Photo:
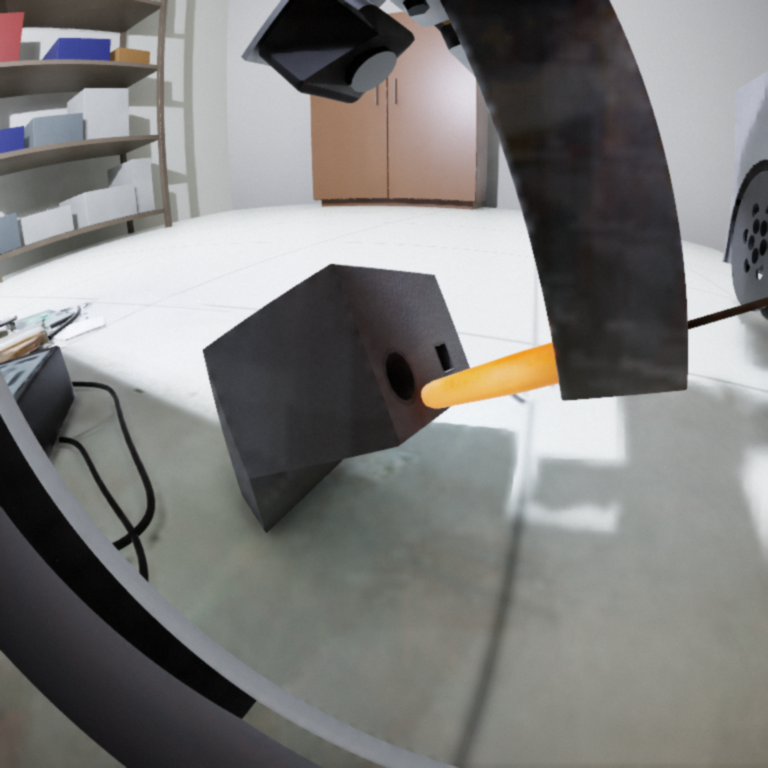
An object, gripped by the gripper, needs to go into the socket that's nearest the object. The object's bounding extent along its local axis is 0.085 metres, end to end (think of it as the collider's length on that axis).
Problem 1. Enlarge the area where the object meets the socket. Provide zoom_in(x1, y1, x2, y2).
zoom_in(330, 270, 560, 500)
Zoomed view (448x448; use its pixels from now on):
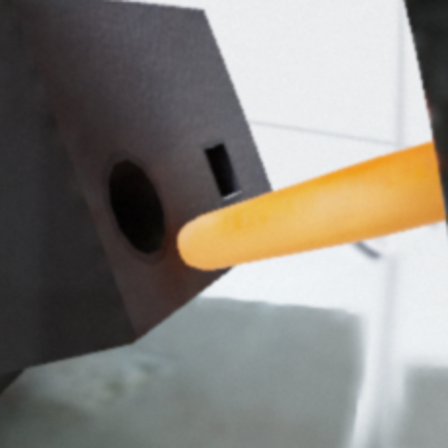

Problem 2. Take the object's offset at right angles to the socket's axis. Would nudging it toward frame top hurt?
No

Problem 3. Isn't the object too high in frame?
No

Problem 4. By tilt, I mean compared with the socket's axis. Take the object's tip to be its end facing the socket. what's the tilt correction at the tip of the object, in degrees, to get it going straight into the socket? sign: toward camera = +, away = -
+3.7°

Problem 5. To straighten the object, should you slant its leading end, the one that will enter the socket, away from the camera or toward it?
toward

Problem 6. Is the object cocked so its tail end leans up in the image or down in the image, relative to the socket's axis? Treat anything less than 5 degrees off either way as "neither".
neither

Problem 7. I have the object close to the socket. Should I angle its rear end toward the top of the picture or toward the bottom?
Top

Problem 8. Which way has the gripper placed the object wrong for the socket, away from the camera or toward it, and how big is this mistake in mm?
Away from the camera, 6.6 mm.

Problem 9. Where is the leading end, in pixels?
(188, 247)

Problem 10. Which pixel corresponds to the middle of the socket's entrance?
(138, 206)

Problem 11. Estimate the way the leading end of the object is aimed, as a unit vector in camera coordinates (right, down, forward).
[-0.78, 0.24, 0.58]

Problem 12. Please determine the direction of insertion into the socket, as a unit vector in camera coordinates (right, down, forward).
[-0.80, 0.28, 0.53]

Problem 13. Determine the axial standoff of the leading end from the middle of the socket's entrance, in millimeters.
1.4 mm

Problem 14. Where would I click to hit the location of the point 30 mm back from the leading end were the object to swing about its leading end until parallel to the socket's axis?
(412, 175)

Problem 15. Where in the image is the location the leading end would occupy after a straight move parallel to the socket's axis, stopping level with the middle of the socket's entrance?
(178, 250)
